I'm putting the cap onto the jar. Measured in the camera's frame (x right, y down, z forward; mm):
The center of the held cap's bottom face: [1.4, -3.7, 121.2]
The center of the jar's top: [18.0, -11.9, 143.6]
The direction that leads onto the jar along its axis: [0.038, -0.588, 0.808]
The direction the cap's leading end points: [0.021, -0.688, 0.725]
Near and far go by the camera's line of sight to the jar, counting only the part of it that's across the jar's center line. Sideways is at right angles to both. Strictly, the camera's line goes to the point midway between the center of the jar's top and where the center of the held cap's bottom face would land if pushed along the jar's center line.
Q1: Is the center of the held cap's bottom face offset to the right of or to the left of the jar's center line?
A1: left

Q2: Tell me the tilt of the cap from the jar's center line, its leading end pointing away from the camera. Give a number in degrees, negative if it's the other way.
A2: -7.5

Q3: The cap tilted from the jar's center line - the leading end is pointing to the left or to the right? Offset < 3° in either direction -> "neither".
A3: neither

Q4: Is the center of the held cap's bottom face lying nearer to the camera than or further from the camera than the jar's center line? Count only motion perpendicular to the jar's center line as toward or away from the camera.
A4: nearer
